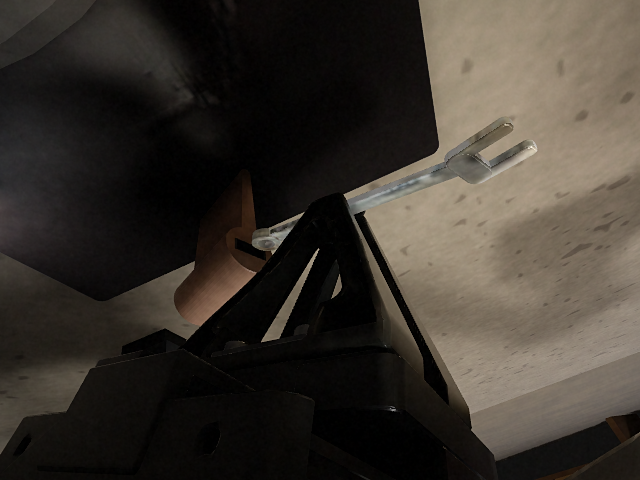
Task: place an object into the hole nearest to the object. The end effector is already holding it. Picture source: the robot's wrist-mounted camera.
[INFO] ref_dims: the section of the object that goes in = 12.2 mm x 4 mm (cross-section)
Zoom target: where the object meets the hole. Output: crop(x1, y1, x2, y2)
crop(190, 190, 290, 290)
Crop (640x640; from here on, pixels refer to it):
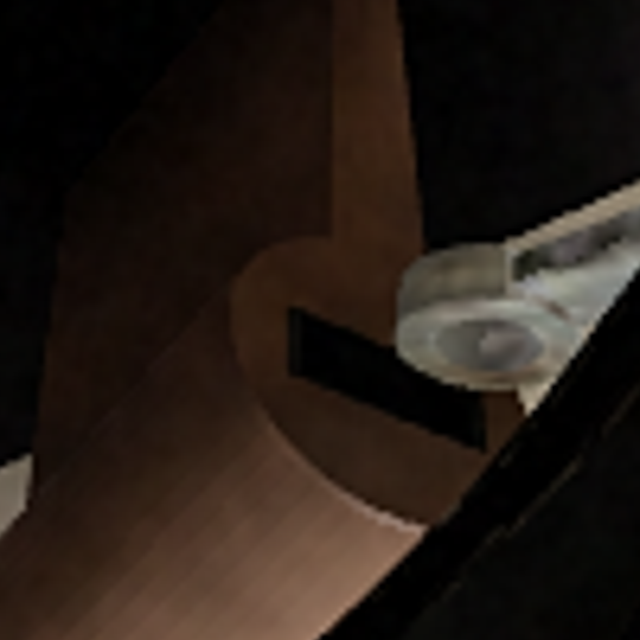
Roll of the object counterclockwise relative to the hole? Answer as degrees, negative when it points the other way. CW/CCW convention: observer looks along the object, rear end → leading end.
4
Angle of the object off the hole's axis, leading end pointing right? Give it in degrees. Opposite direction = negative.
-19
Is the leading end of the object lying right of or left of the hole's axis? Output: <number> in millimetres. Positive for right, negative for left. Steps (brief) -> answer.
Leading end at (421, 345), hole at (388, 380)
Gap along the axis ≈ 4.0 mm
Pushed straight in, it lands at (388, 379)
Its miss has a component of 0.4 px left
Scale that way ≈ 14.6 px/mm
Offset = 0.4 / 14.6 = 0.0 mm
Answer: 0.0
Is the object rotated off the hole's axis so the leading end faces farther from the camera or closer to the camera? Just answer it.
Farther
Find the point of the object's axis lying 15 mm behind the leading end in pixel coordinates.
(593, 280)
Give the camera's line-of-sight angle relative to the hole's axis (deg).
53°
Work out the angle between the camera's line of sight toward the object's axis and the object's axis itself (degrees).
52°
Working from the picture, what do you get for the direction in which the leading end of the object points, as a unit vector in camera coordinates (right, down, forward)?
[-0.83, 0.29, 0.48]
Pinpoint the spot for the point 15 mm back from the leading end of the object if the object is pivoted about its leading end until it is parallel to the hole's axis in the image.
(554, 210)
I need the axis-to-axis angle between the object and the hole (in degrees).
20°
